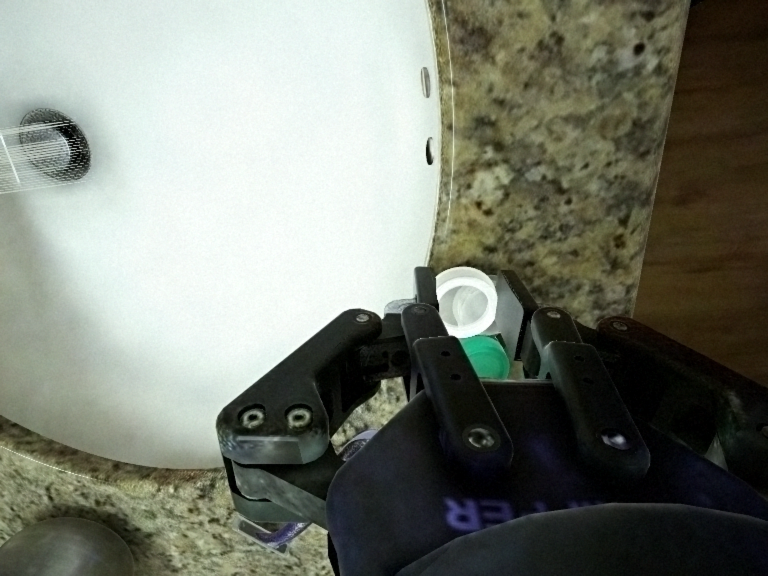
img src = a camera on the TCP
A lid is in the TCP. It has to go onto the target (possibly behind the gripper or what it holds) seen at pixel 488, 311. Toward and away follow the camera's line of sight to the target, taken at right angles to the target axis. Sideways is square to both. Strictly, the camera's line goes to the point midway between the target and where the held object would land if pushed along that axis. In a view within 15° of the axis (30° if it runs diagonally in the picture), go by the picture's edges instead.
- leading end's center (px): (460, 299)
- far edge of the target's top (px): (496, 334)
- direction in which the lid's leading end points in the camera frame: [0.02, -0.43, 0.90]
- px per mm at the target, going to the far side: 1.8
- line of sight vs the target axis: 31°
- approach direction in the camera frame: [0.02, -0.42, 0.91]
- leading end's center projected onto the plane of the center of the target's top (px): (457, 292)
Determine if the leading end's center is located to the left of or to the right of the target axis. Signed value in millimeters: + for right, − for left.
-9.7
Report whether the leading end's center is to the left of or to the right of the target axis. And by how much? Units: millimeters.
left, 9.7 mm
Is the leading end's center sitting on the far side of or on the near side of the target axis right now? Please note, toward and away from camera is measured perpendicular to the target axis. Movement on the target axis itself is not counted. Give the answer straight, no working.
near side
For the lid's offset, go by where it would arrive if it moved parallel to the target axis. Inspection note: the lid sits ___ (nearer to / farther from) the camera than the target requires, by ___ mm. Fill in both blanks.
Nearer to, 15.3 mm
